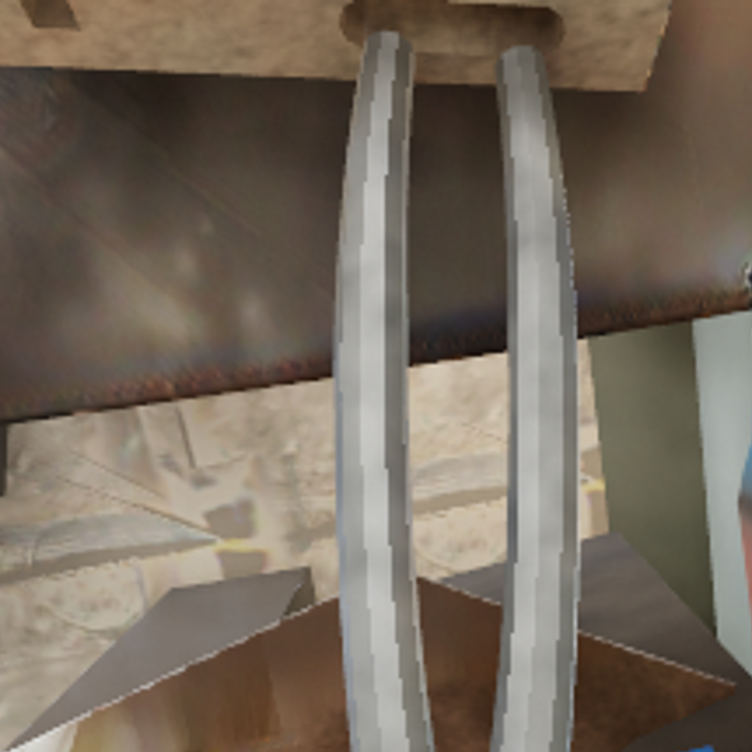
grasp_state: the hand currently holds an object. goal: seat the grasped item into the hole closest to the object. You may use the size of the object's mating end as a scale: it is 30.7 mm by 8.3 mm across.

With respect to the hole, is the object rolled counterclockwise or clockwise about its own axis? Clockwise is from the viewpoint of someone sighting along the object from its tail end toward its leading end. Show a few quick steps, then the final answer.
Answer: Across its leading end, its midline runs from (362, 46) to (545, 66)
Matched to the hole, that would run from (363, 53) to (546, 60)
So it's rolled about 5° clockwise
=> clockwise
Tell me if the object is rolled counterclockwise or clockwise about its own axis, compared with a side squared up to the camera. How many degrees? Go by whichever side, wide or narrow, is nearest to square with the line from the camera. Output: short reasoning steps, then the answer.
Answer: Across its leading end, its midline runs from (362, 46) to (545, 66)
Square to the camera, that would run from (363, 55) to (546, 57)
So it's rolled about 7° clockwise
=> clockwise, 7°
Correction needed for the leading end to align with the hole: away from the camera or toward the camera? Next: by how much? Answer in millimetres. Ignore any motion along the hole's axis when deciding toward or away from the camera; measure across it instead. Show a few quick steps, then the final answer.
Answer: Leading end at (455, 56), hole at (453, 28)
Gap along the axis ≈ 4.3 mm
Pushed straight in, it lands at (455, 29)
Its miss has a component of 0.4 px away from the camera
Scale that way ≈ 5.71 px/mm
Offset = 0.4 / 5.71 = 0.1 mm
=> toward, 0.1 mm
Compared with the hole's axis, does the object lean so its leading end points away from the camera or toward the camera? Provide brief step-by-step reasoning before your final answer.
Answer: Leading end at (455, 56)
50 mm back along its center line: (457, 392)
If it were straight, that would be at (454, 401)
The difference has a component of 8.8 px toward the camera
At about 3.11 px/mm, that's 8.8 / 3.11 = 2.8 mm
Its tail end leans asin(2.8 / 50) = 3° that way, so its leading end points away from the camera
=> away
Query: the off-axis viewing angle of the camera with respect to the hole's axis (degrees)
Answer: 48°
